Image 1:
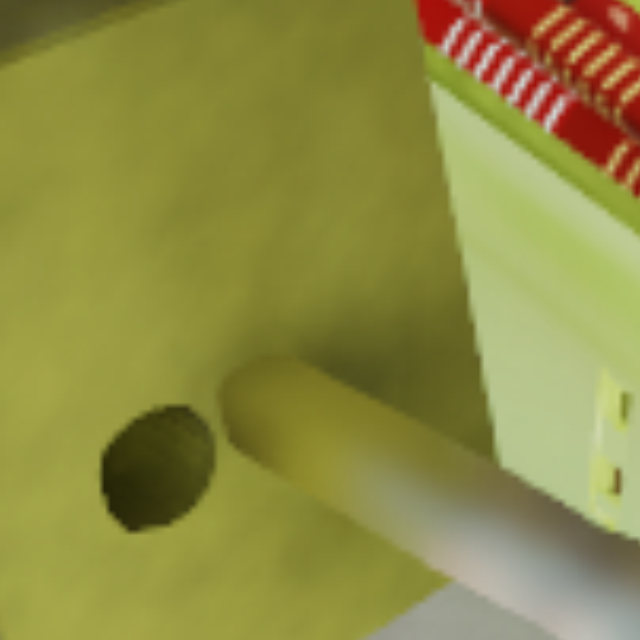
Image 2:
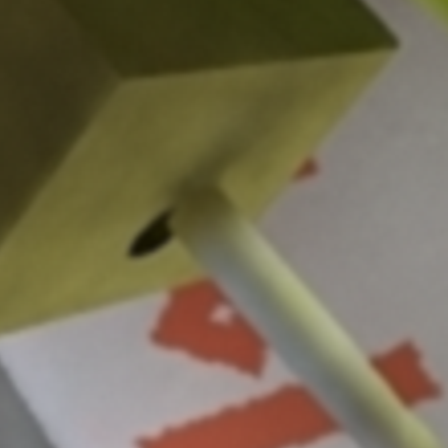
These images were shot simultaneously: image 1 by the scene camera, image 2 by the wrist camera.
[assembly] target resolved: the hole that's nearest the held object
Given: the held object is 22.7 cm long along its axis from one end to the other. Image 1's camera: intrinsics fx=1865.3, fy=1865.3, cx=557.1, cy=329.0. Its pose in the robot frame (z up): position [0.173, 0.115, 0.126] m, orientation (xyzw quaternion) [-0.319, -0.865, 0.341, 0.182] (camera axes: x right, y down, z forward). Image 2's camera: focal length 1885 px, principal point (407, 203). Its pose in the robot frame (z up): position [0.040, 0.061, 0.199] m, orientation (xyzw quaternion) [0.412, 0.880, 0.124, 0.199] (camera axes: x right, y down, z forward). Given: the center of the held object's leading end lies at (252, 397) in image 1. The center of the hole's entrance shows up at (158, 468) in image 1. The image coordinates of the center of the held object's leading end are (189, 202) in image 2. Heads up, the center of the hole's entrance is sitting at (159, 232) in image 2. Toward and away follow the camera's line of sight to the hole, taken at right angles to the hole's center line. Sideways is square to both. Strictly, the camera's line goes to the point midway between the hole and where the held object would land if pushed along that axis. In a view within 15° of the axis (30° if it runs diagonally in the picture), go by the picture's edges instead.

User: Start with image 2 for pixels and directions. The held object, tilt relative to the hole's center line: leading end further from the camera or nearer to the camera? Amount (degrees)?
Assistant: 0°

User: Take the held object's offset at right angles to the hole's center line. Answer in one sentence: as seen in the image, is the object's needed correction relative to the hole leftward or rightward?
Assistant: Its needed correction is leftward.

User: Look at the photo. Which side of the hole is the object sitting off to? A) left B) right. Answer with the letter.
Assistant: B

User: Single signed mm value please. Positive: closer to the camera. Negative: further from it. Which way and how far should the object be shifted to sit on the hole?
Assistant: -5.1

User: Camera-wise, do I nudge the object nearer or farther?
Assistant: farther
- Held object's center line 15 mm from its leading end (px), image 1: (415, 488)
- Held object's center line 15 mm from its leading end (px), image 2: (290, 321)
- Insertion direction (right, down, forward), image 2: [-0.64, -0.72, 0.26]
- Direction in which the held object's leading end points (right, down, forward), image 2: [-0.64, -0.72, 0.25]
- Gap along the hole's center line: 0.0014 m
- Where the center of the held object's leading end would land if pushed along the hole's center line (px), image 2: (180, 191)
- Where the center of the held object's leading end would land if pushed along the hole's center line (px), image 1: (239, 390)

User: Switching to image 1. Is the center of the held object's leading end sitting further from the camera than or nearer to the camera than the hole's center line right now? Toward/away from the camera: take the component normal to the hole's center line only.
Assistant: Further

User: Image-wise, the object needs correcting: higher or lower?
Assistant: Lower

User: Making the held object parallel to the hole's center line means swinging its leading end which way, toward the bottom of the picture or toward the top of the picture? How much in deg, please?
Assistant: 0°

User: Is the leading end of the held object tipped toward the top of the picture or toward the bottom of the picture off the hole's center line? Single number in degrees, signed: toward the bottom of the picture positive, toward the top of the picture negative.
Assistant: 0
